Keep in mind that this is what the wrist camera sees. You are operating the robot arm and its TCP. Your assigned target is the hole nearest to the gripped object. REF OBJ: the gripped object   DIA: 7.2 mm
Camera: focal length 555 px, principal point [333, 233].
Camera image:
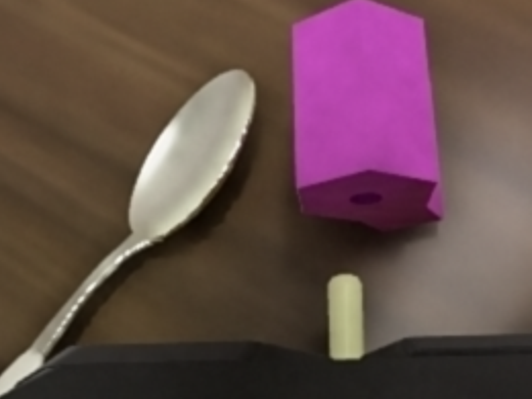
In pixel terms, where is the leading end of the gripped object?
[344, 275]

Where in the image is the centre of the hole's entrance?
[366, 198]

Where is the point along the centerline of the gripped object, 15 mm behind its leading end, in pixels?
[346, 344]

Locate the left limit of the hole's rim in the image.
[348, 199]

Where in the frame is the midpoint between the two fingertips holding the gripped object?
[348, 388]

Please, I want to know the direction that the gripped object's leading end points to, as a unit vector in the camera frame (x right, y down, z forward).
[-0.02, -0.98, 0.19]

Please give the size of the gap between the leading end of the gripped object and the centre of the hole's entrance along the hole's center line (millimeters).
18.2 mm

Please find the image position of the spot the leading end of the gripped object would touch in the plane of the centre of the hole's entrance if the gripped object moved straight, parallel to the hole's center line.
[341, 197]

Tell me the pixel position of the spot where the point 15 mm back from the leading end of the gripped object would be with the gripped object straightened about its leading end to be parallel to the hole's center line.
[347, 344]

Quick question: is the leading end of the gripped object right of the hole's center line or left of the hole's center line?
Left

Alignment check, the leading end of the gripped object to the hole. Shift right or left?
Right

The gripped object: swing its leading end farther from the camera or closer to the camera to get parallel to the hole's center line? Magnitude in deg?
Farther, 5 degrees
